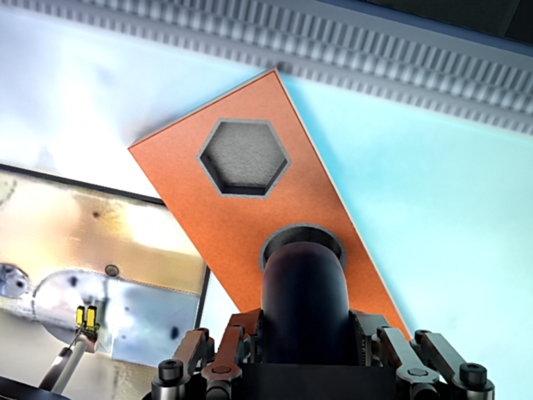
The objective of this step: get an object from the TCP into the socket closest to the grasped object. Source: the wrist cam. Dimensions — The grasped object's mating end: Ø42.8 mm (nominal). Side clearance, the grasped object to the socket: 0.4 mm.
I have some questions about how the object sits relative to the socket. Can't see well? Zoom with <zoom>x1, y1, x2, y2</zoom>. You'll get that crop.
<zoom>210, 200, 410, 400</zoom>
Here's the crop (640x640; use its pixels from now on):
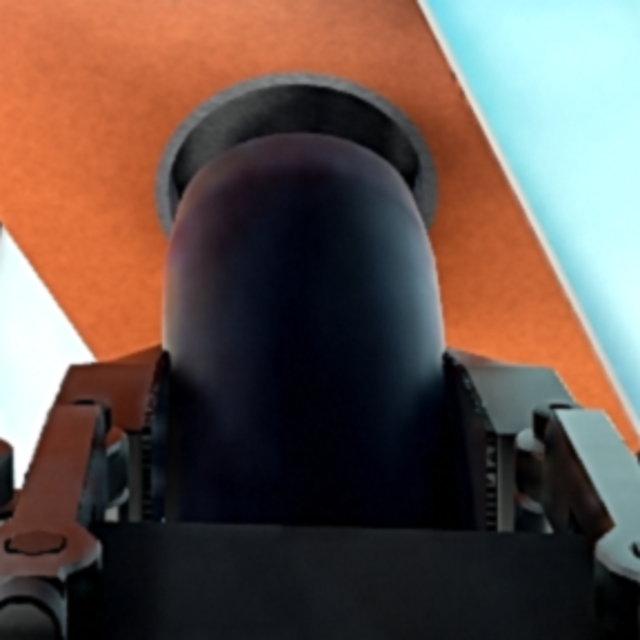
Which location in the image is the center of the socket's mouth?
[295, 195]
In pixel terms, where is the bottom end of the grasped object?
[296, 218]
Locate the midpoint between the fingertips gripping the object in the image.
[301, 363]
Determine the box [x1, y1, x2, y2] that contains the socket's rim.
[168, 84, 424, 298]
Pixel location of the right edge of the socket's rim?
[425, 190]
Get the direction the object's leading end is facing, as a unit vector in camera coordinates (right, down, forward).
[0.03, -0.57, 0.82]
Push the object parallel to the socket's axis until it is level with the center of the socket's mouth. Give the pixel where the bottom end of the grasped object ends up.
[295, 210]
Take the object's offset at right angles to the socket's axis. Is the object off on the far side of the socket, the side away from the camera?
Yes
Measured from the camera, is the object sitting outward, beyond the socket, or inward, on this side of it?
Outward
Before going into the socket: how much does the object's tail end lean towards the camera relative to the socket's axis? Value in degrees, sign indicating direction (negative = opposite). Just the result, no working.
-8.6
